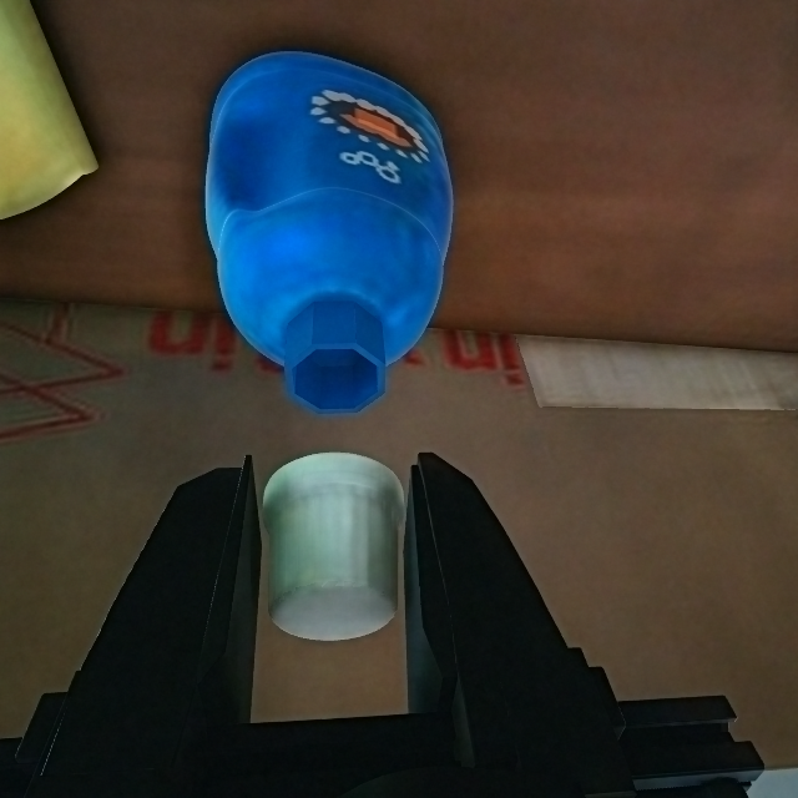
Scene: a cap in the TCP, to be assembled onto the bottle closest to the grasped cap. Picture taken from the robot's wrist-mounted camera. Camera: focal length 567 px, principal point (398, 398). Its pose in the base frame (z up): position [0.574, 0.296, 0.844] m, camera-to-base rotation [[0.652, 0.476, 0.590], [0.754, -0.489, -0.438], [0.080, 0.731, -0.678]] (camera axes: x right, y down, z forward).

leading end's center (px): (334, 493)
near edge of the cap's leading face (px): (334, 448)
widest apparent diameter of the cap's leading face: 138 px
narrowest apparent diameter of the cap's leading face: 82 px
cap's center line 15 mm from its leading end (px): (334, 565)
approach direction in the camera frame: [-0.08, -0.73, 0.68]
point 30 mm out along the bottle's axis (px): (337, 514)
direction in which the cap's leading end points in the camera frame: [-0.08, -0.70, 0.71]
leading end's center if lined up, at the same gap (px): (336, 453)
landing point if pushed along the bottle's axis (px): (334, 422)
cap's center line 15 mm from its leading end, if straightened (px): (334, 567)

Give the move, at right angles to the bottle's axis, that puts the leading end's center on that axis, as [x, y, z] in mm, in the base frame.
[-8.5, 9.2, 0.0]

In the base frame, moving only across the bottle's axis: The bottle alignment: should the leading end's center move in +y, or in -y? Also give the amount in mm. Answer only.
9 mm +y

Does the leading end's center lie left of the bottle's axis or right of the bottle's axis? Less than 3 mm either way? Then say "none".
none

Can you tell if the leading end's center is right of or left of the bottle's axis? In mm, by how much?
0 mm

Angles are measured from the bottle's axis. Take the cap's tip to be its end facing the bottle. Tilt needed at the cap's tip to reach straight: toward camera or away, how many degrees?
Toward, 3°

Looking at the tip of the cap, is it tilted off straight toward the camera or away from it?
Away

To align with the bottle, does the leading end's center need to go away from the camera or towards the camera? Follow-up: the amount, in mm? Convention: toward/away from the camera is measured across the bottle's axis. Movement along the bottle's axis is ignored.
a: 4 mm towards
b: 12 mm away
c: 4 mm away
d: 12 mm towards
d

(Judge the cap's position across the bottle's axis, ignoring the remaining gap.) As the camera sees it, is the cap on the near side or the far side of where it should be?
the far side

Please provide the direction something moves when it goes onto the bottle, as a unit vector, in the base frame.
[0.00, 0.00, -1.00]

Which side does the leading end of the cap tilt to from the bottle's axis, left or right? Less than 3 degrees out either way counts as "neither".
neither
